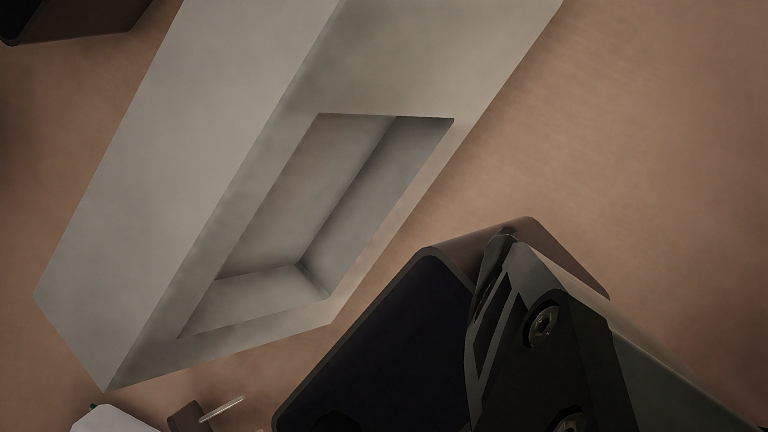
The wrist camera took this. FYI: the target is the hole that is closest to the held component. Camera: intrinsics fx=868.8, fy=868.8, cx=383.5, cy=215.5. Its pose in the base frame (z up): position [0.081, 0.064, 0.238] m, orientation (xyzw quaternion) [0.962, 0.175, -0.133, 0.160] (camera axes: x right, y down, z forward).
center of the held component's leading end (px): (402, 310)
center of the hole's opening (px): (324, 222)
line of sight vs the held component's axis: 79°
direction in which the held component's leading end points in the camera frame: [-0.65, -0.71, 0.27]
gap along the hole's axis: 27.2 mm
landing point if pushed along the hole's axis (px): (320, 225)
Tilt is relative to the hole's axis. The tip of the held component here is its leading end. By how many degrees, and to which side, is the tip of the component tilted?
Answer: 2° to the right
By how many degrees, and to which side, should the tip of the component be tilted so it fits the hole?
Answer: 2° to the left
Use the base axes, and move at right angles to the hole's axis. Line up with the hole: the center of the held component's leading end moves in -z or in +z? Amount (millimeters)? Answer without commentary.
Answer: 0.7 mm -z
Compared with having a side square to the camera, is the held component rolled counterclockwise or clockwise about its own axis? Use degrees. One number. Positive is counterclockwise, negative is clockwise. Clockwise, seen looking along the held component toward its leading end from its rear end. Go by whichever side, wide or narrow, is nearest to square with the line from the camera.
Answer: 29
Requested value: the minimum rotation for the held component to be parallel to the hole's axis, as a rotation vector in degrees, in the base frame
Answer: [-2, -3, 4]
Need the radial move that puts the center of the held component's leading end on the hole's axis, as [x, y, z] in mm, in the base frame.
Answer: [0.4, 0.6, -0.7]
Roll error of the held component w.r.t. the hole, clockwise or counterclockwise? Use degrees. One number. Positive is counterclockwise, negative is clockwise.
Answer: -1
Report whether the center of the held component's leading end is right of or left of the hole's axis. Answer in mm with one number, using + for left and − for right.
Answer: 1.0
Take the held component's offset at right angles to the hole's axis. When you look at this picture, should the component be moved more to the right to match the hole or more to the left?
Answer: right
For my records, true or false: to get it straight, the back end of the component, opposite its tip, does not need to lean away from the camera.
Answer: True
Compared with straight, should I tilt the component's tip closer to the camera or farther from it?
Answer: Farther from the camera.
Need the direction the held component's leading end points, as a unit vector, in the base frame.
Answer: [-0.91, 0.34, -0.23]
